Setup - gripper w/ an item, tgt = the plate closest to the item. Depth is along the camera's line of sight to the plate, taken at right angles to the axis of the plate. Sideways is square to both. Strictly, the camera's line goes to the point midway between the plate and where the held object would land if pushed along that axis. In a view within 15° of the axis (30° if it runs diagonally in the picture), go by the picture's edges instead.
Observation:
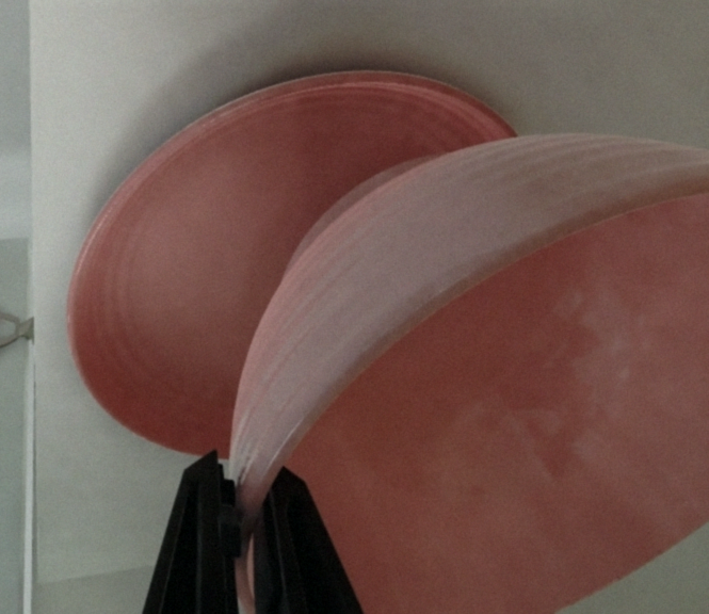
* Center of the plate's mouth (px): (324, 314)
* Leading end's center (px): (417, 290)
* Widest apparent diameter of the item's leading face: 303 px
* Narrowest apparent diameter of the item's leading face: 211 px
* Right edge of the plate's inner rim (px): (538, 195)
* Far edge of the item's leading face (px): (455, 372)
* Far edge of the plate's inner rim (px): (393, 418)
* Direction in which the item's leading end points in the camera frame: [-0.29, -0.60, 0.75]
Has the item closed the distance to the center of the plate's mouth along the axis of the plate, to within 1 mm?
No
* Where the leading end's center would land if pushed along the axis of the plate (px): (388, 247)
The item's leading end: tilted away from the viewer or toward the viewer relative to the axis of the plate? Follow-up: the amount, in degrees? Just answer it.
Away, 4.5°
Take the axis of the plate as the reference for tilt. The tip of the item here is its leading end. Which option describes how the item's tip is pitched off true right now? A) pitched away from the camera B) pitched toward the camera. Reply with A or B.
A
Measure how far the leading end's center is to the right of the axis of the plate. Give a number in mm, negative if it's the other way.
30.5
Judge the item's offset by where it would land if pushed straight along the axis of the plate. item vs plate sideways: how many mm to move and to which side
30.5 mm, left
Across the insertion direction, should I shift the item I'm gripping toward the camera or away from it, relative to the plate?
I should shift it away from the camera.
